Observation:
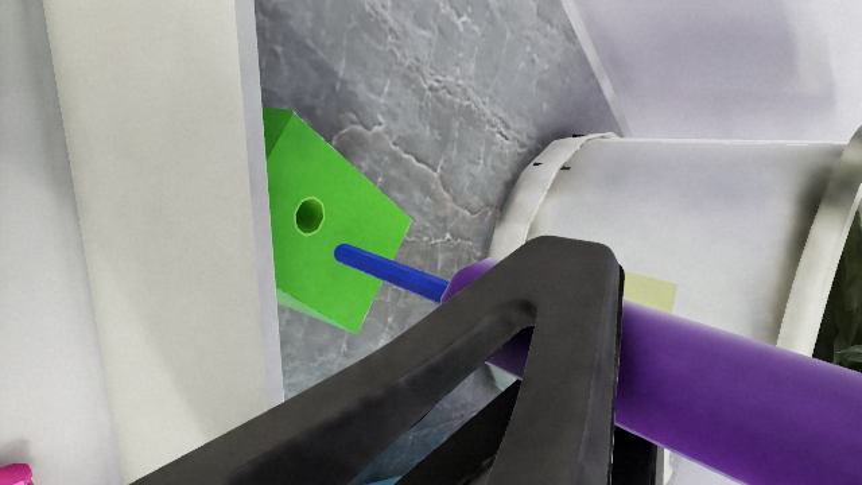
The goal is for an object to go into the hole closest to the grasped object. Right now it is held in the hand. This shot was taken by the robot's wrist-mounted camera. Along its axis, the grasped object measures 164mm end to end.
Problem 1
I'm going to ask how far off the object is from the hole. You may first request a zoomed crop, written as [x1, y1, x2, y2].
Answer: [210, 130, 460, 380]
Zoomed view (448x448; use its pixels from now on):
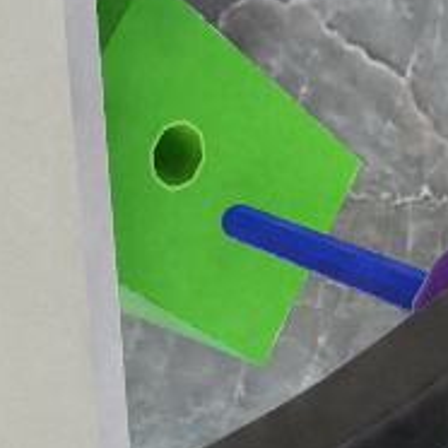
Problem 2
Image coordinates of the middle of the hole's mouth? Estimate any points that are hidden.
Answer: [178, 155]
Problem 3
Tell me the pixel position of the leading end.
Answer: [229, 218]
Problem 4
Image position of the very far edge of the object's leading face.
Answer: [242, 221]
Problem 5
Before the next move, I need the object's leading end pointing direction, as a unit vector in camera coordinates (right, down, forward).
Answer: [-0.66, -0.21, 0.72]
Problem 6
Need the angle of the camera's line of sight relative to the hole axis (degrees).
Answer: 41
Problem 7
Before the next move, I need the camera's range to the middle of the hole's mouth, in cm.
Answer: 18.3 cm
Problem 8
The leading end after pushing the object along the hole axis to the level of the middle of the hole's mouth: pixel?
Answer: [127, 188]
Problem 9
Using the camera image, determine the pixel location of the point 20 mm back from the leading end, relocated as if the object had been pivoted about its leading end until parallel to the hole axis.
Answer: [336, 249]
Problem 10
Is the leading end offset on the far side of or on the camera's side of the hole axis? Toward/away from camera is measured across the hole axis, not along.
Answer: Camera's side
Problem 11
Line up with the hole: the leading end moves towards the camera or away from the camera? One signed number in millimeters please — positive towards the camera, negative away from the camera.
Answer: -7.9
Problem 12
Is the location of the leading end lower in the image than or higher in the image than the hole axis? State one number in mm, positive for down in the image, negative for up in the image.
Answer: 6.8
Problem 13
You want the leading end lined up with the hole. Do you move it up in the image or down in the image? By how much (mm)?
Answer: 6.8 mm up
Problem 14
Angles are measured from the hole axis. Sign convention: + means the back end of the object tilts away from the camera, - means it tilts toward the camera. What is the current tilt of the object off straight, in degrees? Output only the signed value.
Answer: -8
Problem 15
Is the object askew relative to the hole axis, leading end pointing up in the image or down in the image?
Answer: Up
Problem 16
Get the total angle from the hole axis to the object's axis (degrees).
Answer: 8
